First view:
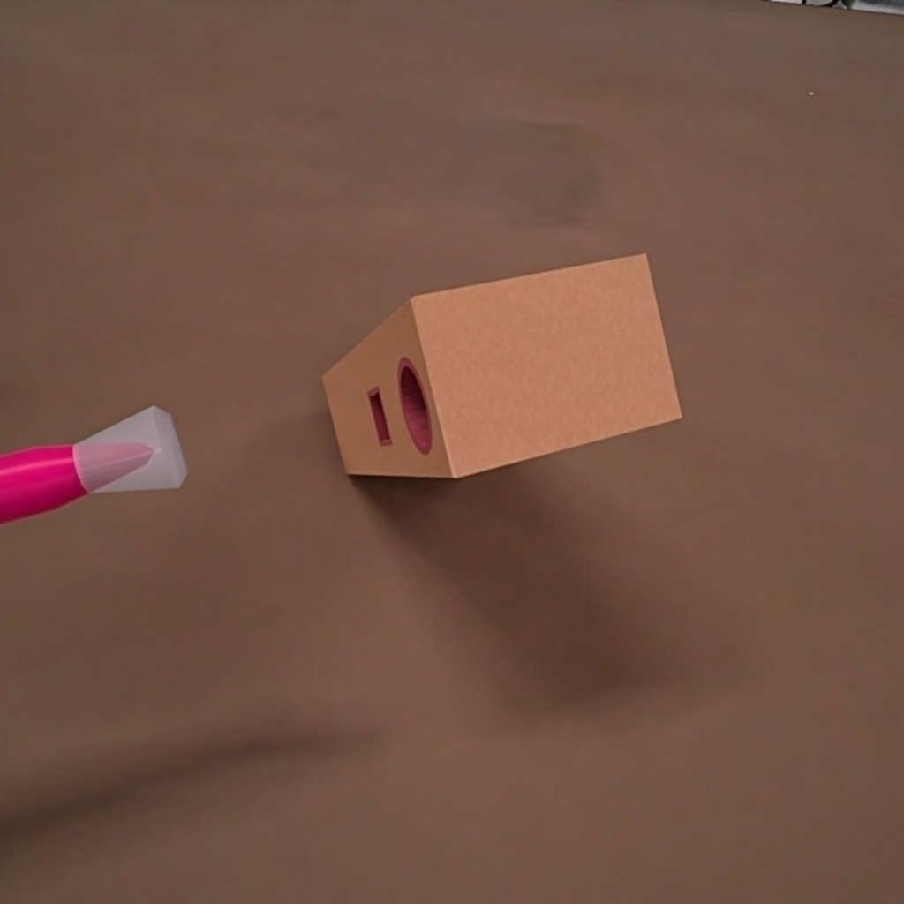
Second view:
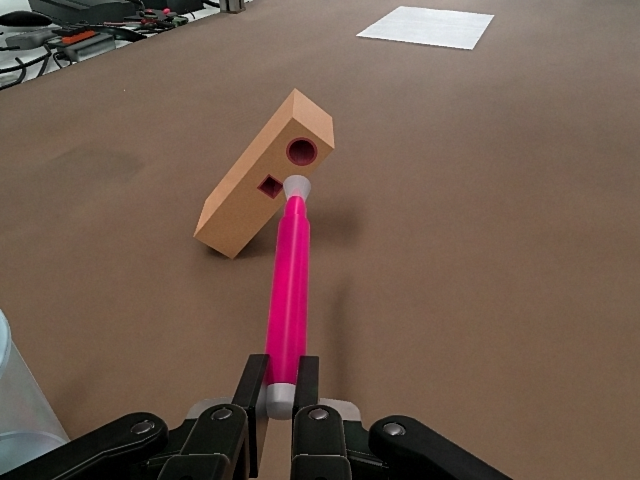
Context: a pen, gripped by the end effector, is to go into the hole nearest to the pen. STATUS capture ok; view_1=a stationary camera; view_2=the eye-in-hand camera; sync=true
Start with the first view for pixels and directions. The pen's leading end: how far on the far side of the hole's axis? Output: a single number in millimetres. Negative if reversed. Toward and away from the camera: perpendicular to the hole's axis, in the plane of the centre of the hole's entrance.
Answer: -0.9
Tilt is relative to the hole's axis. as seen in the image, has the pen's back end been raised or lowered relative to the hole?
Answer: it's been lowered.
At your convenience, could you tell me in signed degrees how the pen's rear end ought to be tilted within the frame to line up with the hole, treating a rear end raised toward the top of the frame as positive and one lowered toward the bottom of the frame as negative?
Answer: +2°
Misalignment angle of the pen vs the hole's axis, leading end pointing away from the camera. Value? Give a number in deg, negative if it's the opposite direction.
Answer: -3
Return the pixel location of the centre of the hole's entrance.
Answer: (414,406)
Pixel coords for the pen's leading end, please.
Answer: (178,444)
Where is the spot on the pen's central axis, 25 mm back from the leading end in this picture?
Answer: (26,483)
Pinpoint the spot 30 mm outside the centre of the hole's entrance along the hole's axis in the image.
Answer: (259,442)
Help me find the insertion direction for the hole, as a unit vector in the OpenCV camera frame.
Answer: [0.92, -0.24, 0.30]
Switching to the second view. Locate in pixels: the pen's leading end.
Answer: (297,184)
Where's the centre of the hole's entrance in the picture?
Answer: (301,151)
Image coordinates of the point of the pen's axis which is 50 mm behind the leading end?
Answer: (292,247)
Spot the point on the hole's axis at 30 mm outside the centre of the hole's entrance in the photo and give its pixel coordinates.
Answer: (300,176)
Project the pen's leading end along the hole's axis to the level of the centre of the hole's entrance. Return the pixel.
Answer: (299,148)
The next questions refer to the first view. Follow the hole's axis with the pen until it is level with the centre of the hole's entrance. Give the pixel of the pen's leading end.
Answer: (411,391)
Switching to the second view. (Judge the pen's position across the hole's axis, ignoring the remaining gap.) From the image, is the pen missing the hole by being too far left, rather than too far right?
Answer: Yes
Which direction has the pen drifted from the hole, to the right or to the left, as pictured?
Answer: It has drifted to the left.
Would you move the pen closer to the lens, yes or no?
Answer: No
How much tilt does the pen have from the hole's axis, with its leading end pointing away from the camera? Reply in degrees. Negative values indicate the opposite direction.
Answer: -4
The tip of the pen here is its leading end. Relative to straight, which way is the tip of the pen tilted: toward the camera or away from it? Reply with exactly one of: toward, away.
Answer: toward
